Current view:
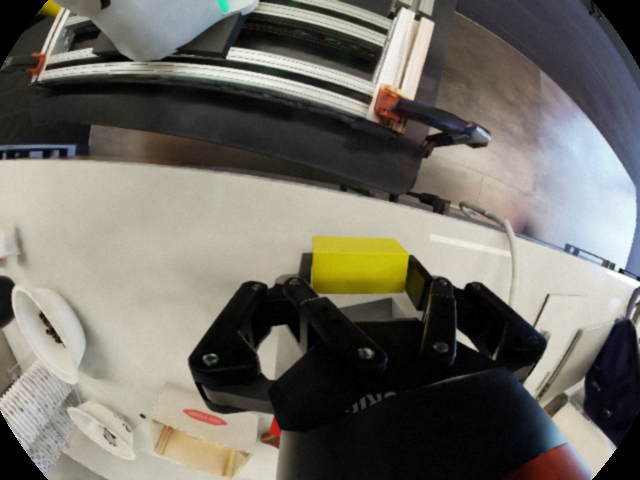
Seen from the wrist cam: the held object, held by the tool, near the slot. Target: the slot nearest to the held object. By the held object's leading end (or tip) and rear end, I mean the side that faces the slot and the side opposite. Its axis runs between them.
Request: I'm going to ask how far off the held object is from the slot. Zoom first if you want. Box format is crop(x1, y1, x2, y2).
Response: crop(270, 210, 430, 370)
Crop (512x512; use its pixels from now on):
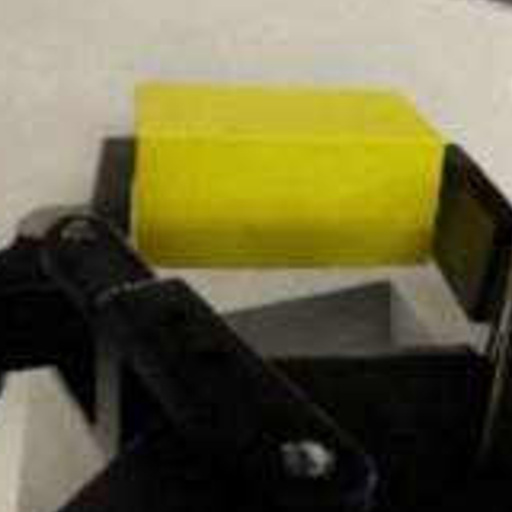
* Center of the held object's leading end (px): (275, 236)
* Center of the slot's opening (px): (285, 335)
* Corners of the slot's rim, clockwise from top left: (145, 326), (390, 278), (436, 341), (156, 400)
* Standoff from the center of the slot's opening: 26 mm
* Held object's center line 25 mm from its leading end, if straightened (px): (264, 127)
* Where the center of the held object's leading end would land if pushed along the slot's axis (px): (285, 335)
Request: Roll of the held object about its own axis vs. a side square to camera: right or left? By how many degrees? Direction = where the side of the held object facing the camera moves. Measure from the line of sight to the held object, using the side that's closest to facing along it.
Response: Right, 12°
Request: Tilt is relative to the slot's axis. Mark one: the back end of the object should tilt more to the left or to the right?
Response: left
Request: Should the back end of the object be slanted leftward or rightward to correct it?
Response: It should be slanted leftward.
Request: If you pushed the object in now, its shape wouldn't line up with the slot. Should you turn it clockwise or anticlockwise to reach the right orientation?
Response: Turn it anticlockwise.
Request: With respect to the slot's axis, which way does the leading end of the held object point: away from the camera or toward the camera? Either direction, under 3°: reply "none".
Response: none
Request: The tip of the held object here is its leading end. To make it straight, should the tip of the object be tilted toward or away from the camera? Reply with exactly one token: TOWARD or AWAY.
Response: TOWARD
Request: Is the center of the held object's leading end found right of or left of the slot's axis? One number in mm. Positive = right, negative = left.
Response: 0
